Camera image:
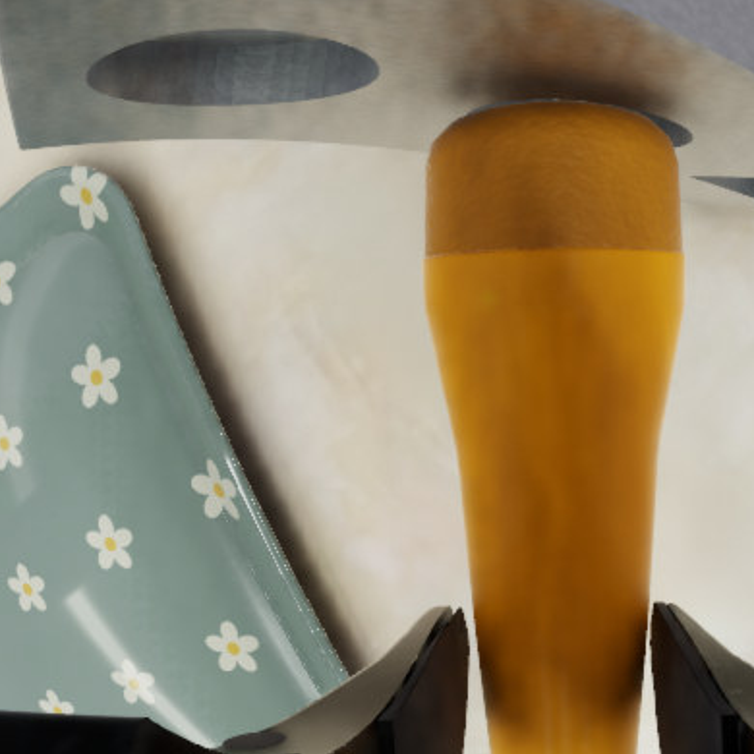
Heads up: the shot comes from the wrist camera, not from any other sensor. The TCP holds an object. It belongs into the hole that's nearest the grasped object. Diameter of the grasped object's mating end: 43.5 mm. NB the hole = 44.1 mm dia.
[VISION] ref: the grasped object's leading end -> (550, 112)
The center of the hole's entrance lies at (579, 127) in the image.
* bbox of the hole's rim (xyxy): [465, 99, 693, 149]
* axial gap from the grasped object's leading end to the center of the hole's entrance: 1.1 mm
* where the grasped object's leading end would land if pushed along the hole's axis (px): (551, 106)
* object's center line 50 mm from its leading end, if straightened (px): (526, 382)

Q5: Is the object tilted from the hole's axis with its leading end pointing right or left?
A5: left

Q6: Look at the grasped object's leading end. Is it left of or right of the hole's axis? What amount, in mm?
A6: left, 5.5 mm

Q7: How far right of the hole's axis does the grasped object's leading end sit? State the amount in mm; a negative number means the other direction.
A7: -5.5

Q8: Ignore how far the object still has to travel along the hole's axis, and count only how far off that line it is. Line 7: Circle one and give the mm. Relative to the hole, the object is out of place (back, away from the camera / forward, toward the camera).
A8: Forward, toward the camera, 16.0 mm
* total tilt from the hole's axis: 6°
